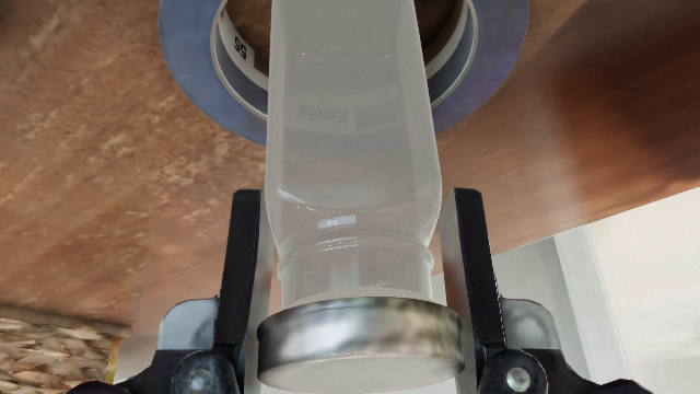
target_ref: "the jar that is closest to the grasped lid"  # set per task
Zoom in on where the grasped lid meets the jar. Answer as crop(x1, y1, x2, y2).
crop(170, 94, 470, 394)
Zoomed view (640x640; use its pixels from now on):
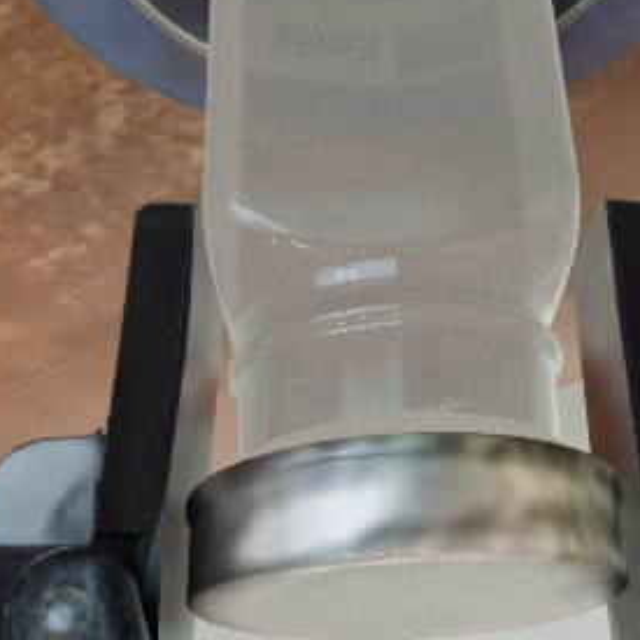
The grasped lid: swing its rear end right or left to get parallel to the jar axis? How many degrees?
right, 0.3°
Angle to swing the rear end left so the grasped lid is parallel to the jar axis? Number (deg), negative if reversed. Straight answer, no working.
-0.3
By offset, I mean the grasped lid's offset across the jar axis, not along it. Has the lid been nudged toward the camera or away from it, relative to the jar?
Toward it
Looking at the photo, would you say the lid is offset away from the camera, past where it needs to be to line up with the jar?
No
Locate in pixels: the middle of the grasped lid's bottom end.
(403, 499)
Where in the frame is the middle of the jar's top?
(400, 470)
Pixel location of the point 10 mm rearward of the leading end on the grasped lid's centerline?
(407, 598)
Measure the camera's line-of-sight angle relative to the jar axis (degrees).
73.3°
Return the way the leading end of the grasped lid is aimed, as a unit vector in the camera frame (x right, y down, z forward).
[-0.04, -0.87, 0.50]
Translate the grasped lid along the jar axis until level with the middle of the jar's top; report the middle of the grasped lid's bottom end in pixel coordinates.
(400, 453)
